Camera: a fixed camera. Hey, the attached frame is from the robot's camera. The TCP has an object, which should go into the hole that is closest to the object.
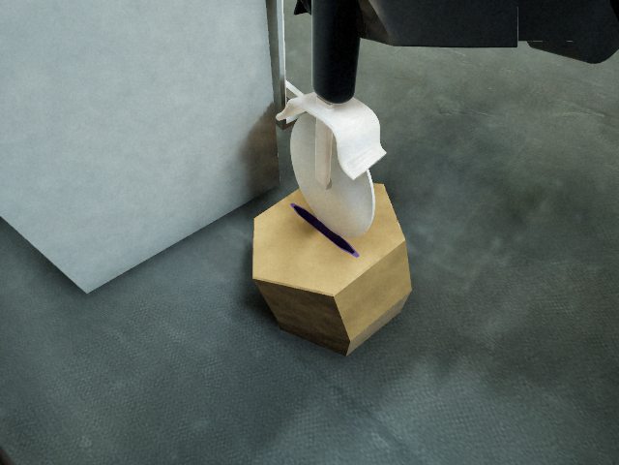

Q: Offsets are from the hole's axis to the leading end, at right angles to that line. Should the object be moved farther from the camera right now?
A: Yes
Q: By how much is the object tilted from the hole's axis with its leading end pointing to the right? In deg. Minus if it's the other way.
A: -14.6
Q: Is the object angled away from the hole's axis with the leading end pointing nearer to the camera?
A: No
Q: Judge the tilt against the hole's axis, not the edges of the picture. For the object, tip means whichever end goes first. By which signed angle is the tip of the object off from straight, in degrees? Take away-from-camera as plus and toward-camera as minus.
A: +4.1°
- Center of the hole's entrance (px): [321, 227]
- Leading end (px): [325, 225]
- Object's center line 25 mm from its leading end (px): [328, 168]
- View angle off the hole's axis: 47.1°
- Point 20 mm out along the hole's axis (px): [307, 185]
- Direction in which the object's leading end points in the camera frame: [0.00, 0.70, 0.72]
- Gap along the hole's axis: 1.7 mm
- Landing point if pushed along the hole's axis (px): [326, 228]
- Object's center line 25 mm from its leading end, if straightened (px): [307, 169]
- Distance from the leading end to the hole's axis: 2.3 mm
